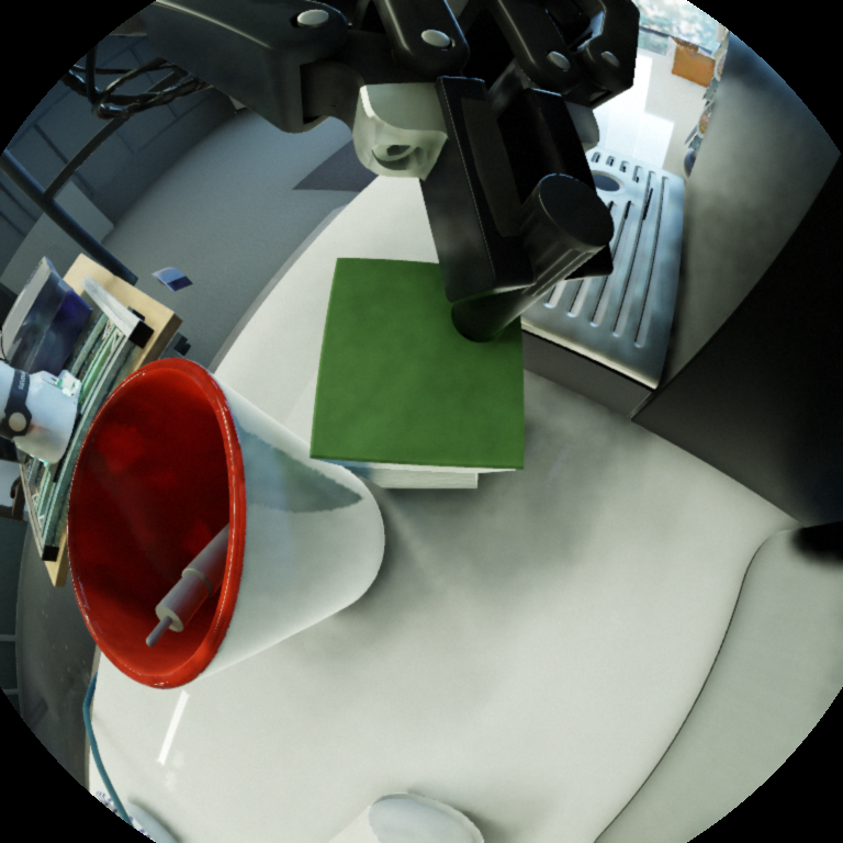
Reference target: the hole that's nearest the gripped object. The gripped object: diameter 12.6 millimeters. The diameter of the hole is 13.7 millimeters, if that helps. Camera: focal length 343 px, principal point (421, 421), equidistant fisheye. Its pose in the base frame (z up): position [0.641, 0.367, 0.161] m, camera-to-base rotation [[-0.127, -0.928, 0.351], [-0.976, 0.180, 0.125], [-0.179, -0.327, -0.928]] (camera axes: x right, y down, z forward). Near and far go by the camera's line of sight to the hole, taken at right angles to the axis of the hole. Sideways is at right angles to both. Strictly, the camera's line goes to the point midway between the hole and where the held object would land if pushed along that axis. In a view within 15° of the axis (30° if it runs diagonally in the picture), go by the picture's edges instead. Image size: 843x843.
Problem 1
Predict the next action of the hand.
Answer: Tilt the gripped object's rear end 7° to the left, pivoting on its leading end. Then slide it straight in.
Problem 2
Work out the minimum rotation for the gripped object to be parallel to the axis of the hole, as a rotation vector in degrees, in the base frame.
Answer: [-5, 6, 0]
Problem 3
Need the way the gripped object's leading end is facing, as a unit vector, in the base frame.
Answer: [0.30, 0.31, -0.90]
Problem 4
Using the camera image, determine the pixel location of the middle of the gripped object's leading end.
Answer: (479, 312)
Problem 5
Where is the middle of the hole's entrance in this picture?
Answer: (478, 316)
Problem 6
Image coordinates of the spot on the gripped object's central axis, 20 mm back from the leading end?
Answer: (514, 274)
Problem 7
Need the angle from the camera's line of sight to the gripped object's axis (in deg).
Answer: 30
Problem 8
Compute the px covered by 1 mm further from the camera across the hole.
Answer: 3.5
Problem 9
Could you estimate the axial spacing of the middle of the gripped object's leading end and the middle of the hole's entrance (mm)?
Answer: 2
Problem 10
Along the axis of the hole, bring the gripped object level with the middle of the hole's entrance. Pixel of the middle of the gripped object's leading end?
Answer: (478, 315)
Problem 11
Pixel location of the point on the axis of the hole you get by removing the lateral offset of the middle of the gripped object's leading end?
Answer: (480, 313)
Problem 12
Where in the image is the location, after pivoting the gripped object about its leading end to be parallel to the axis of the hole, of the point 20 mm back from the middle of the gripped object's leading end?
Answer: (504, 265)
